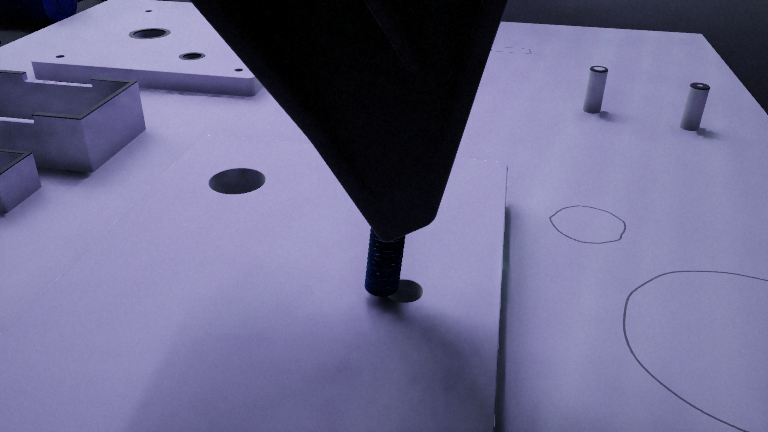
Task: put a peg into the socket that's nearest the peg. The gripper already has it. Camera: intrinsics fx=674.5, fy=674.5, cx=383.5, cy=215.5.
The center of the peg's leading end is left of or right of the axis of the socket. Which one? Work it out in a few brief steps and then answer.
Lower end at (381, 286), socket at (404, 290)
Gap along the axis ≈ 2.5 mm
Pushed straight in, it lands at (381, 295)
Its miss has a component of 22.7 px left
Scale that way ≈ 4.24 px/mm
Offset = 22.7 / 4.24 = 5.4 mm
Final answer: Left
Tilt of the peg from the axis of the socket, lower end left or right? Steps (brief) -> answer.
Lower end at (381, 286)
10 mm back along its center line: (385, 251)
If it were straight, that would be at (382, 251)
The difference has a component of 3.7 px right
At about 4.45 px/mm, that's 3.7 / 4.45 = 0.8 mm
Its rear end leans asin(0.8 / 10) = 5° that way, so its lower end points left
Final answer: Left
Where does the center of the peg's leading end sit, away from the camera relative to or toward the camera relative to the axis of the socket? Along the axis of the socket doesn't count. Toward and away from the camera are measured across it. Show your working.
Lower end at (381, 286), socket at (404, 290)
Gap along the axis ≈ 2.5 mm
Pushed straight in, it lands at (381, 295)
Its miss has a component of 5.7 px toward the camera
Scale that way ≈ 2.58 px/mm
Offset = 5.7 / 2.58 = 2.2 mm
Final answer: Toward
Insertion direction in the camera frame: [-0.02, 0.86, 0.51]
